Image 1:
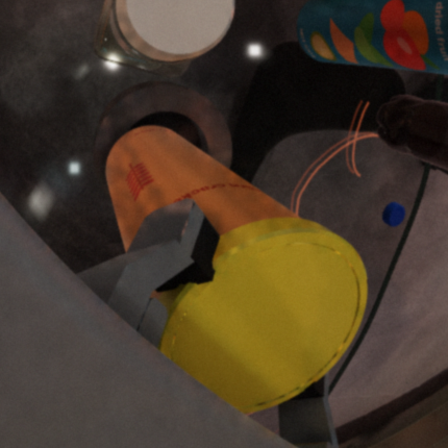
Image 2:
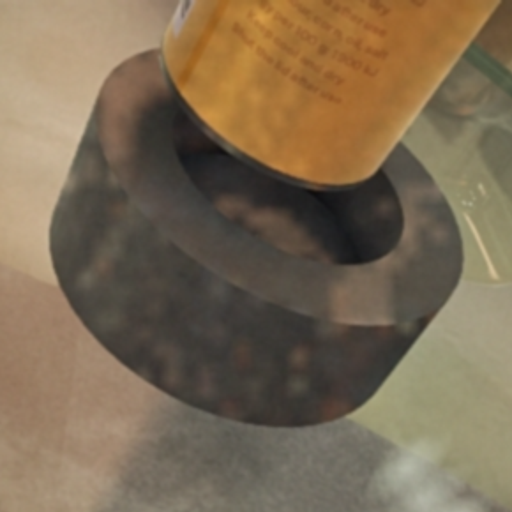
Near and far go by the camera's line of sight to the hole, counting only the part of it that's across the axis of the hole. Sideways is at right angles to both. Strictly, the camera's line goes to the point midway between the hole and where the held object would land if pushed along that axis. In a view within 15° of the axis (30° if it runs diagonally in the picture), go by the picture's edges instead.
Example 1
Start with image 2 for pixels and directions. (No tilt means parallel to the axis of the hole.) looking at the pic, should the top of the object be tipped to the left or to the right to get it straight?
left

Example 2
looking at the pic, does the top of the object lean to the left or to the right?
right

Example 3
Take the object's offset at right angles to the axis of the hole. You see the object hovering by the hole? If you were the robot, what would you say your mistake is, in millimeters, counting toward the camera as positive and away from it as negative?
-5.9 mm

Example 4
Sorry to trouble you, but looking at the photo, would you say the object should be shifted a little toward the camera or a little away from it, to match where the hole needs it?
toward

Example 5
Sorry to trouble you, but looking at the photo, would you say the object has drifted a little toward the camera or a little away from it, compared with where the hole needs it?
away

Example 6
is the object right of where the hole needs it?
no

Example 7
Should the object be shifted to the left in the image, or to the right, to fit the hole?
It should be shifted to the right.
